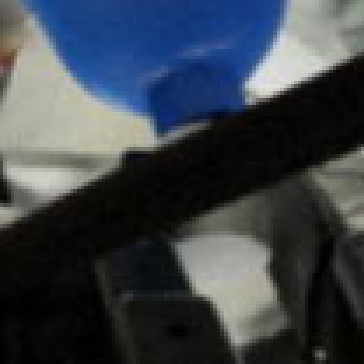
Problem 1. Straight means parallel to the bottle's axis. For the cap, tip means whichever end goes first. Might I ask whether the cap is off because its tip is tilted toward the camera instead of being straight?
No

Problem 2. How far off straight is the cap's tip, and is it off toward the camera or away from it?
11°, away from the camera

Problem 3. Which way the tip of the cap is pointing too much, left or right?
It points too much to the right.

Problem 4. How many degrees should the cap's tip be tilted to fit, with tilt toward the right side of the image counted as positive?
-11°

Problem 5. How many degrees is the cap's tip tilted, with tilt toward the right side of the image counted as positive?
11°
